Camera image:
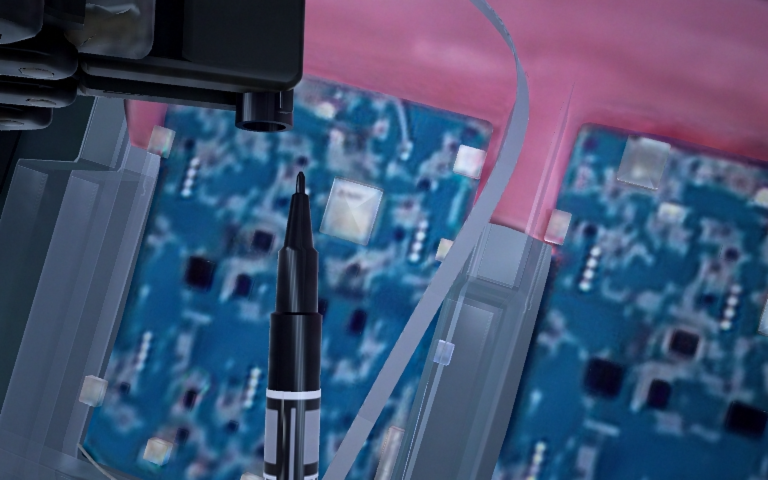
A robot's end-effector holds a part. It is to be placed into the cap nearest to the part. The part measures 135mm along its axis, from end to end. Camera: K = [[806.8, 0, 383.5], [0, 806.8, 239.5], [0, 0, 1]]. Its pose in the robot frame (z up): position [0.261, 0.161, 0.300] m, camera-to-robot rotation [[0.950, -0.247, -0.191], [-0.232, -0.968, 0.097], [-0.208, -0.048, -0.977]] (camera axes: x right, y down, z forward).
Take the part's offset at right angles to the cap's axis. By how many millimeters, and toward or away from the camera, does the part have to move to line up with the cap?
3.3 mm away from the camera.
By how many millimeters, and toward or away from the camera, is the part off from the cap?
3.3 mm toward the camera.
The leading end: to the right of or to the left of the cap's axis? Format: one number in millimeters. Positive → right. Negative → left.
+7.2
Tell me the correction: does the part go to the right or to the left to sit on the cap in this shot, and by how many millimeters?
To the left, 7.2 millimeters
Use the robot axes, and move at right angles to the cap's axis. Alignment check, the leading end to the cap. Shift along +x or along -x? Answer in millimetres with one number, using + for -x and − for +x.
+7.7
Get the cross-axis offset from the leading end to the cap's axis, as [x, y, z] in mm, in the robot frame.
[-7.7, 2.1, -0.7]
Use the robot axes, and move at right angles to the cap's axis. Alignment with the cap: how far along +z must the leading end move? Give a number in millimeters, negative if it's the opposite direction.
-0.7
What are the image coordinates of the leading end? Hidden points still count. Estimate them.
[301, 171]
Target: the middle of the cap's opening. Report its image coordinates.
[264, 126]
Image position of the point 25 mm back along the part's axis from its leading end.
[296, 306]
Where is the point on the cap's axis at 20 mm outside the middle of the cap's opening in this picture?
[259, 231]
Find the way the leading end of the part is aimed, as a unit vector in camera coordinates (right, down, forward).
[0.03, -1.00, 0.07]
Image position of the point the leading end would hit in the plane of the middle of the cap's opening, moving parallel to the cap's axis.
[303, 124]
